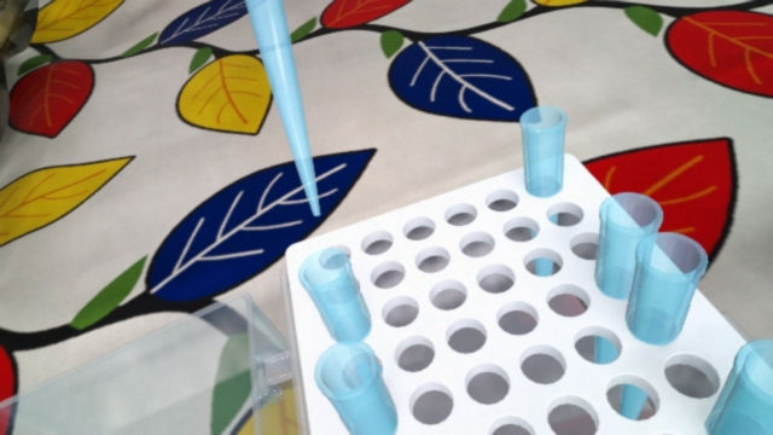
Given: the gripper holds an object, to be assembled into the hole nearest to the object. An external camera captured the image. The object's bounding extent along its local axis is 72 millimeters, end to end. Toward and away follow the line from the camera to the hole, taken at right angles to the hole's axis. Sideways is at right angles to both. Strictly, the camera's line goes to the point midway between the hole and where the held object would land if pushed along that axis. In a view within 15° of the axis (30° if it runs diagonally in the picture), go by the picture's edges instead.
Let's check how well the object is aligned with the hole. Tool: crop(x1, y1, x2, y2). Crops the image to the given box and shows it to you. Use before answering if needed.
crop(210, 70, 430, 290)
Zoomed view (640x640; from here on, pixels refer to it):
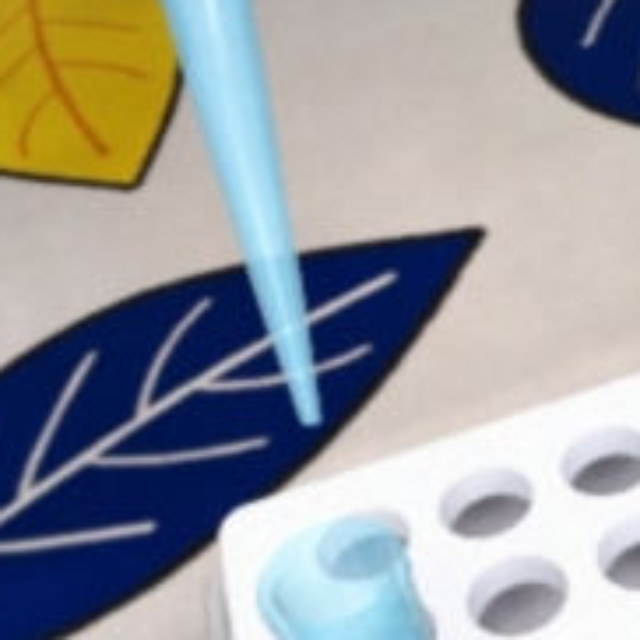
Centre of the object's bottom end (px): (311, 421)
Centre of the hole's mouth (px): (362, 541)
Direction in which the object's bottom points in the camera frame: [0.17, 0.91, 0.38]
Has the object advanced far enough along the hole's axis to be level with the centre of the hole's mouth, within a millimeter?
No
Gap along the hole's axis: 12.6 mm
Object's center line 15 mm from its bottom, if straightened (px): (246, 271)
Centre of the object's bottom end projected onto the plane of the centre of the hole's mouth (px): (357, 527)
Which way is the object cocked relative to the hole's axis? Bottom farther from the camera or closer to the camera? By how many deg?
20 degrees closer
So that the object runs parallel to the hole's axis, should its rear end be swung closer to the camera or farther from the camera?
Closer
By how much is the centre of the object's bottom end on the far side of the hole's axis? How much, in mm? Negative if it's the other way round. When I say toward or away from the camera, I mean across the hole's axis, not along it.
+1.6
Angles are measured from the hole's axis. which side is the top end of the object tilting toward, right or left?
right
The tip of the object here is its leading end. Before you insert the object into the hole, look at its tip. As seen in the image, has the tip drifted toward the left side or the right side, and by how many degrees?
The left side, 9 degrees
